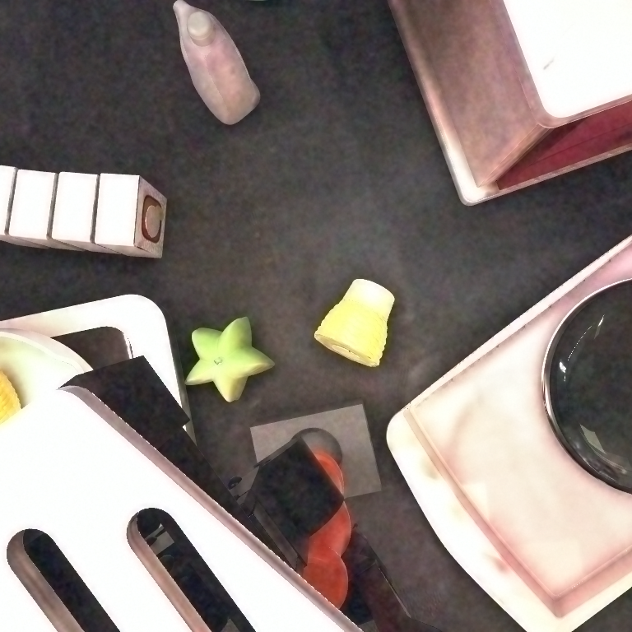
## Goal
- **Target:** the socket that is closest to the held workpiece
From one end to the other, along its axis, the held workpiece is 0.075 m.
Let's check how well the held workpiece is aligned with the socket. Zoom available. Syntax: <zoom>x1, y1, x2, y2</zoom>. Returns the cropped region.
<zoom>200, 380, 440, 620</zoom>
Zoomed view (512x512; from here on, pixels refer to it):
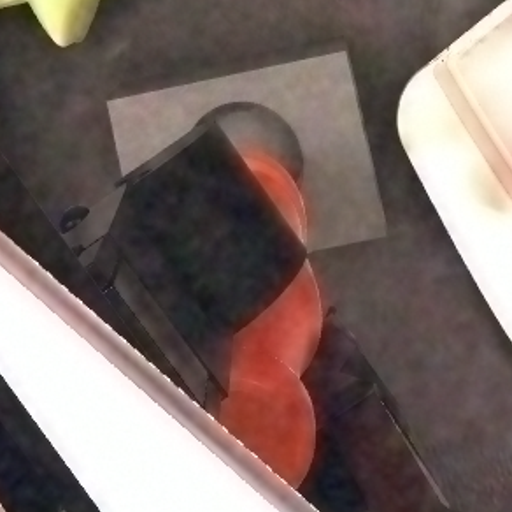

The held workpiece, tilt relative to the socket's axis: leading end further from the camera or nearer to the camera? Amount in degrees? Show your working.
Leading end at (236, 214)
50 mm back along its center line: (235, 344)
If it were straight, that would be at (215, 322)
The difference has a component of 18.1 px further from the camera
At about 6.32 px/mm, that's 18.1 / 6.32 = 2.9 mm
Its back end leans asin(2.9 / 50) = 3° that way, so its leading end points nearer to the camera
Answer: nearer, 3 deg

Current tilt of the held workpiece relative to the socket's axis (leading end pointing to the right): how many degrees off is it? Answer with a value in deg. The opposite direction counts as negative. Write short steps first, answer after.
Leading end at (236, 214)
50 mm back along its center line: (235, 344)
If it were straight, that would be at (215, 322)
The difference has a component of 23.4 px to the right
At about 6.25 px/mm, that's 23.4 / 6.25 = 3.7 mm
Its back end leans asin(3.7 / 50) = 4° that way, so its leading end points to the left
Answer: -4

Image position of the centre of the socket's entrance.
(242, 165)

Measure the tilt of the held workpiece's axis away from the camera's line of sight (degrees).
23 deg

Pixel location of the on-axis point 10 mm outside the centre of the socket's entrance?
(240, 177)

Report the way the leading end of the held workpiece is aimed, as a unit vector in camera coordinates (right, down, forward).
[-0.01, -0.04, 1.00]

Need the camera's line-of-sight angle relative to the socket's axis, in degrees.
16 deg

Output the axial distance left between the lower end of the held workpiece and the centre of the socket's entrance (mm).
35.0 mm

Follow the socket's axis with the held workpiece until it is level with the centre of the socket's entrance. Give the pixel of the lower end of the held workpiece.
(245, 166)

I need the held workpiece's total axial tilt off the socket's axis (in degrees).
5 deg
